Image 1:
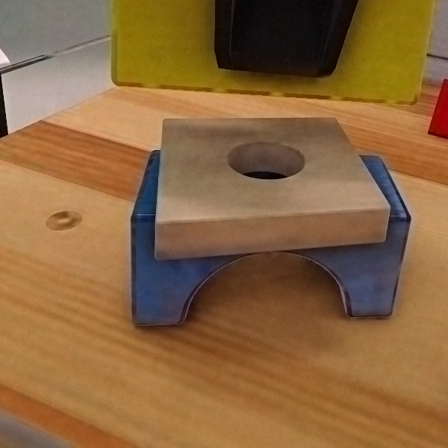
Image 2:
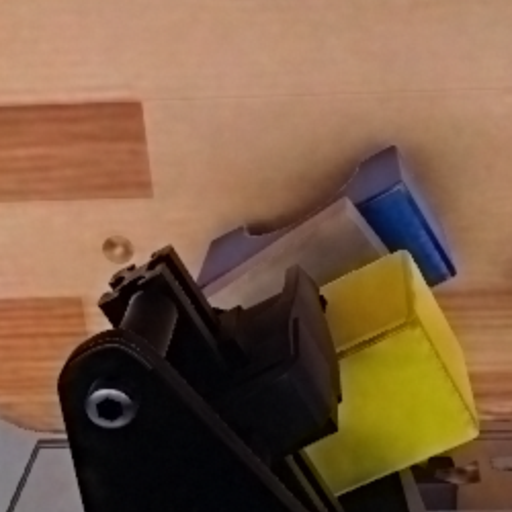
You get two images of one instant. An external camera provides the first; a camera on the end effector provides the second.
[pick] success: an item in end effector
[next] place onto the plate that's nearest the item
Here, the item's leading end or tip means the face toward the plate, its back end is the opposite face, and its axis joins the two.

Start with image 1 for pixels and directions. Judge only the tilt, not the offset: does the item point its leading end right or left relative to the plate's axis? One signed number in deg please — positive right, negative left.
-0.6
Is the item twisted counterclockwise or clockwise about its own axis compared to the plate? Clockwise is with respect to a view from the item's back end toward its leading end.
clockwise
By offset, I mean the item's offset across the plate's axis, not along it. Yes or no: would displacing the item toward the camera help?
Yes
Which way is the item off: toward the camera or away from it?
Away from the camera, 4 mm.
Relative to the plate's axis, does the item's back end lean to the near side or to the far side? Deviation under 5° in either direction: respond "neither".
neither
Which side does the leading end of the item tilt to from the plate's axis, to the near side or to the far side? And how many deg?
1.2° to the near side
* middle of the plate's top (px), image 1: (264, 157)
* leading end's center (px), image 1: (270, 75)
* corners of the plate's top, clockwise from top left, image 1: (160, 117), (336, 115), (394, 207), (154, 222)
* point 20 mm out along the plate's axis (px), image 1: (271, 74)
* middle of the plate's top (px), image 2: (322, 325)
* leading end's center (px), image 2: (309, 355)
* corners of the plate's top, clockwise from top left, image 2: (192, 308), (345, 207), (450, 341), (300, 431)
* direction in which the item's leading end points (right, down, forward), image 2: [0.02, -0.30, 0.95]
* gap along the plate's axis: 18 mm
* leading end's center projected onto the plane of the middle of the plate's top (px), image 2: (313, 312)
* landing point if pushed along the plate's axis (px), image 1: (264, 148)
